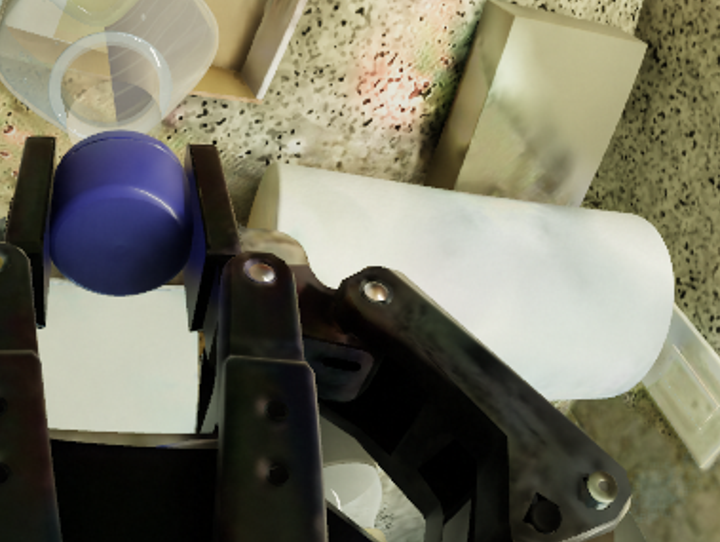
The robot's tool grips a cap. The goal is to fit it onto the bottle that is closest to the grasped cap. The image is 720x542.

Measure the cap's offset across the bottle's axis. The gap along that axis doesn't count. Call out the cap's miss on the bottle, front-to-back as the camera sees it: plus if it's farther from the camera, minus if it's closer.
+5.3 mm
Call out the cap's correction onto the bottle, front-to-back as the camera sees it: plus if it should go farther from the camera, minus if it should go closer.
-5.3 mm
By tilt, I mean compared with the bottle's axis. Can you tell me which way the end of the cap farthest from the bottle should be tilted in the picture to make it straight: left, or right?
Right
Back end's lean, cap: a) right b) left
b
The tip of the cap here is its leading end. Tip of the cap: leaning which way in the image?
Right
